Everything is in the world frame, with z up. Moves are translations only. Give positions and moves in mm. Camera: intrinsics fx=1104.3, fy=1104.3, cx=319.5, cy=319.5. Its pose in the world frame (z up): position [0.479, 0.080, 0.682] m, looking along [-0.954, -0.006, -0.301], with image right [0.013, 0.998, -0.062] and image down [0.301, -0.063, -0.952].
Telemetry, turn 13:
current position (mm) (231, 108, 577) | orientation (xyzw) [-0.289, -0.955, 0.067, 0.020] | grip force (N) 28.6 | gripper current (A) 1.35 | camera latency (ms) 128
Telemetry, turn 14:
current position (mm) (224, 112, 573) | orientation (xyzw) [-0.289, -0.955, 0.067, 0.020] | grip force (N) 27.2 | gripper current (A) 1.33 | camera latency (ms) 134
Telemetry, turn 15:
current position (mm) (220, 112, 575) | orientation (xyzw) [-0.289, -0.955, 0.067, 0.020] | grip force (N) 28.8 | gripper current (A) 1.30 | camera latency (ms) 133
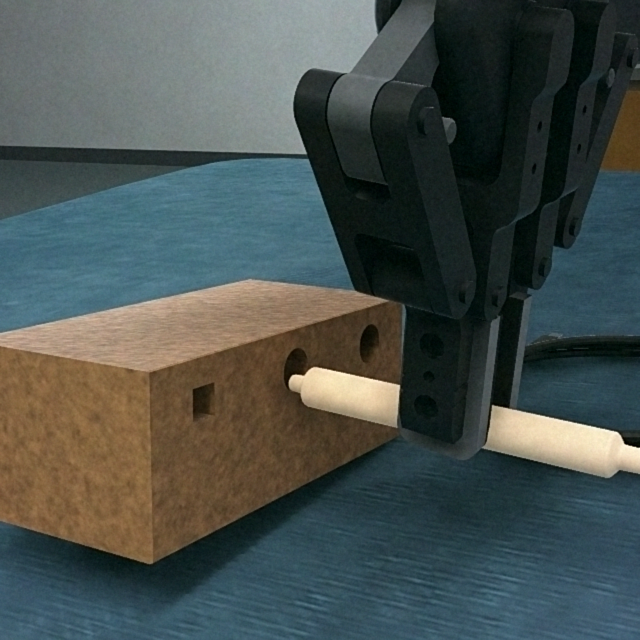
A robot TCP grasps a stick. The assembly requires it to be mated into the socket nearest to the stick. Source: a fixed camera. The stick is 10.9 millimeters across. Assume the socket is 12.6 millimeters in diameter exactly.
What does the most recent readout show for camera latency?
133 ms
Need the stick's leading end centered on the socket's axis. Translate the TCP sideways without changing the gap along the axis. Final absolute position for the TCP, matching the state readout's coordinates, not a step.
(215, 115, 576)
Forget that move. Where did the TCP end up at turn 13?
(231, 108, 577)
